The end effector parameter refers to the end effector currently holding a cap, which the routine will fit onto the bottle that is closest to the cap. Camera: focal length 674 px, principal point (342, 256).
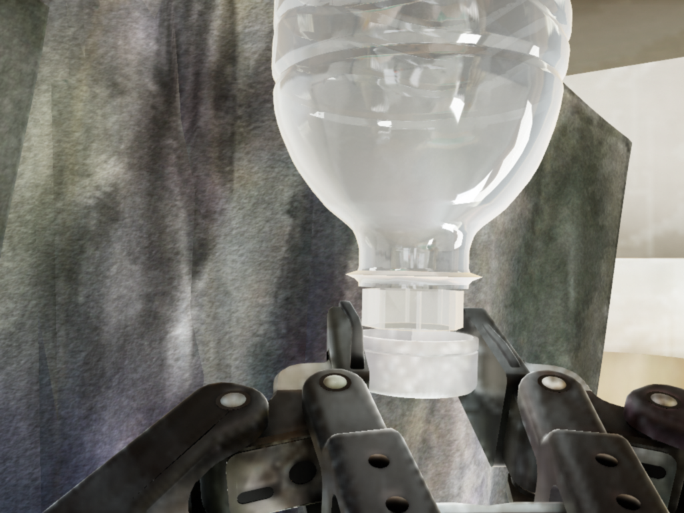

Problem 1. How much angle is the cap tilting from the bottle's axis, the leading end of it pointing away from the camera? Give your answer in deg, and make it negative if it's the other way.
-0.5

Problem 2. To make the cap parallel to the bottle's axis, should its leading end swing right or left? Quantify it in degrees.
Left, 0.5°

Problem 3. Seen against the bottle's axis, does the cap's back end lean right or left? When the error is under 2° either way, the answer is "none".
none

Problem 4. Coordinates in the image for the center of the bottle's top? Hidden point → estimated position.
(412, 326)

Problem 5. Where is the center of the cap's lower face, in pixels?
(415, 334)

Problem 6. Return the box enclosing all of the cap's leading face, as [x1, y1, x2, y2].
[353, 328, 478, 342]

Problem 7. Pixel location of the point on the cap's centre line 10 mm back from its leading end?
(414, 377)

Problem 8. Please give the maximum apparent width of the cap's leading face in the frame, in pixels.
125 px

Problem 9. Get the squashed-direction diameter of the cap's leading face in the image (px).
13 px

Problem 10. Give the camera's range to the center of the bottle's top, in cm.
15.7 cm

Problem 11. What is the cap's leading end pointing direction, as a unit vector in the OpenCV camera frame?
[0.03, -1.00, 0.01]

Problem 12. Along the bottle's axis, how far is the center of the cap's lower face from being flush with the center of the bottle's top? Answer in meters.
0.0018 m

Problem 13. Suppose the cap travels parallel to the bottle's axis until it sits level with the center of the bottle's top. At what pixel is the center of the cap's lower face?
(415, 326)

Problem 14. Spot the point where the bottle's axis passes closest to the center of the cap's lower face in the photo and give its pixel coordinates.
(412, 334)

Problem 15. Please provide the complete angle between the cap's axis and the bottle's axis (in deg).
0.7°
